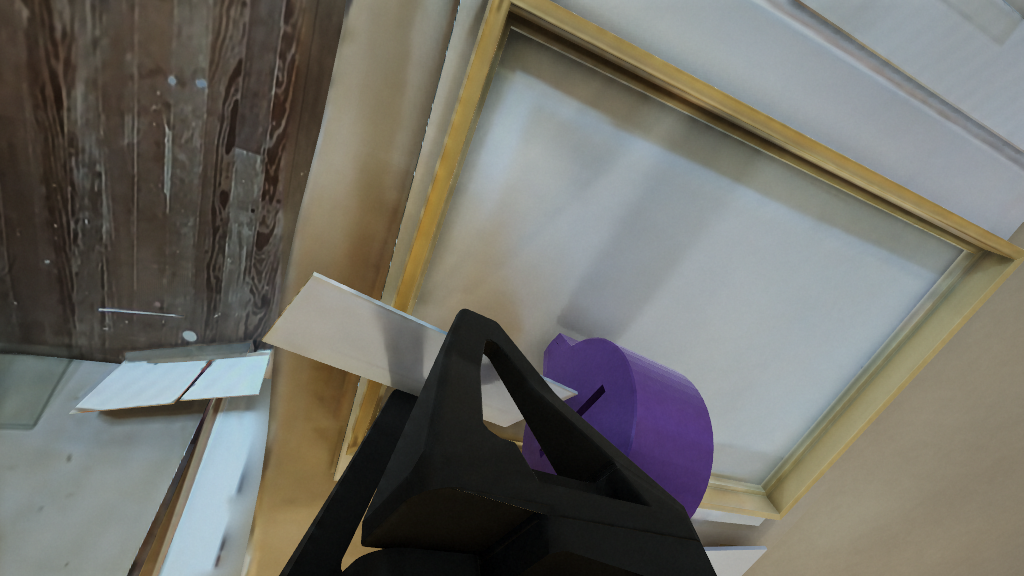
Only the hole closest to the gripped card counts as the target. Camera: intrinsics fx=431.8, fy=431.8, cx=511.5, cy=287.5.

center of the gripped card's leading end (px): (539,410)
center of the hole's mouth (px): (570,423)
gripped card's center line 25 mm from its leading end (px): (488,390)
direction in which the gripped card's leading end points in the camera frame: [0.76, 0.43, 0.49]
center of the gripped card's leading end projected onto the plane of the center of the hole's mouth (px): (569,421)
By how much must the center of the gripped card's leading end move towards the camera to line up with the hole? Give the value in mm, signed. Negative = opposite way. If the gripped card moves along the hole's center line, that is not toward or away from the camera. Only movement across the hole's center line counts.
+1
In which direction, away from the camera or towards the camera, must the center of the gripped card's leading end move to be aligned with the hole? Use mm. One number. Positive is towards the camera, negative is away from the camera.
+1
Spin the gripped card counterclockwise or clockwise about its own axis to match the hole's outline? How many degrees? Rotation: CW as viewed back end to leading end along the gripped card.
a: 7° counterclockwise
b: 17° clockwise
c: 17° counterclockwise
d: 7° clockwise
c
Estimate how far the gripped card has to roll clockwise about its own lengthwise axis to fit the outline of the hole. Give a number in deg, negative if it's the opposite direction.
-17
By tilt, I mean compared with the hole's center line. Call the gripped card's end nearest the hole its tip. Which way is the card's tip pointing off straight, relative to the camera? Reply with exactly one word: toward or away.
away
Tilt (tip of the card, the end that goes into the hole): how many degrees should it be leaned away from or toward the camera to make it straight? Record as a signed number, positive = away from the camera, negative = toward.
-10°
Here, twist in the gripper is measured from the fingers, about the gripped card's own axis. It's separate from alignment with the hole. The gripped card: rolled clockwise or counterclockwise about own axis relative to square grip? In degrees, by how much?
16° clockwise
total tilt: 10°
